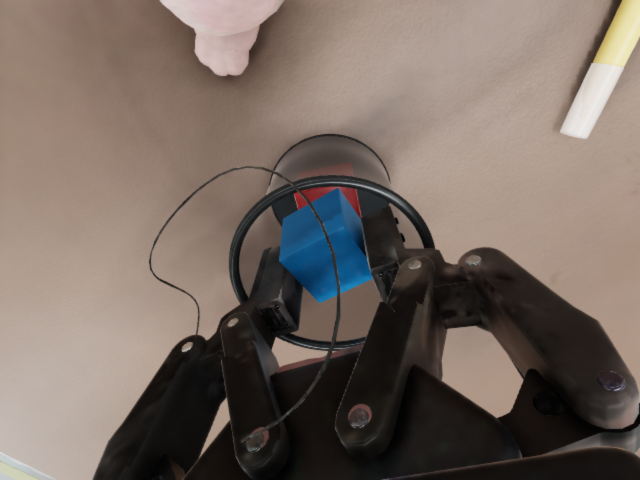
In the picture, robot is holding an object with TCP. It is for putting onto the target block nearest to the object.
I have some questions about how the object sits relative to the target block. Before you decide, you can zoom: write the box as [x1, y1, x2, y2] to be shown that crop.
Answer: [270, 150, 410, 290]
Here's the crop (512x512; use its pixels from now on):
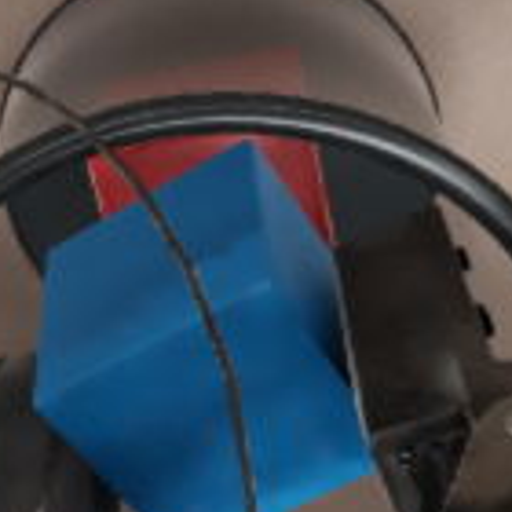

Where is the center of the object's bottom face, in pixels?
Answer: [209, 276]

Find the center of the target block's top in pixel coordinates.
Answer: [219, 235]

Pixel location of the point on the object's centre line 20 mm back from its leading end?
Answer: [215, 361]

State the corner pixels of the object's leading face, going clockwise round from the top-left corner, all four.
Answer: [43, 249], [249, 131], [368, 302], [174, 400]

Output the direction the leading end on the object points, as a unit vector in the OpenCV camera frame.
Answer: [-0.03, -0.61, 0.79]

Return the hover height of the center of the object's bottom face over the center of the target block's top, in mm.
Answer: 15.1 mm

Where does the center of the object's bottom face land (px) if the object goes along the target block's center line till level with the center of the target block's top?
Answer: [209, 232]

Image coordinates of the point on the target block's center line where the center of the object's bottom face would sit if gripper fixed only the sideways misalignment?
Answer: [219, 278]

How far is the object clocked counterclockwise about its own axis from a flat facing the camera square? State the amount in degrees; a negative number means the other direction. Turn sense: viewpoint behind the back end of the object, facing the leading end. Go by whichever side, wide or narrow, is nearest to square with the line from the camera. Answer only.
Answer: 28

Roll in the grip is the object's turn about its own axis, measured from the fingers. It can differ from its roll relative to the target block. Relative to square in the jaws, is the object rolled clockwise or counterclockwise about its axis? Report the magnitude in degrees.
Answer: Counterclockwise, 11°

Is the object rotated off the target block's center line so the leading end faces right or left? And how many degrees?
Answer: Left, 3°

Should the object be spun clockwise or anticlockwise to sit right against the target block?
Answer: clockwise

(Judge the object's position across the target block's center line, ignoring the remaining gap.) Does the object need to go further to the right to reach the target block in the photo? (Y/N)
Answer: Y

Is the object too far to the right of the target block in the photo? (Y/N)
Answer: N

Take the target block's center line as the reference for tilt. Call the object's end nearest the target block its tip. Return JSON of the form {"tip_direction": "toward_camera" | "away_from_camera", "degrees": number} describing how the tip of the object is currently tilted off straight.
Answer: {"tip_direction": "toward_camera", "degrees": 8}

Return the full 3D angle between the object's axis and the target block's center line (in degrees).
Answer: 9°
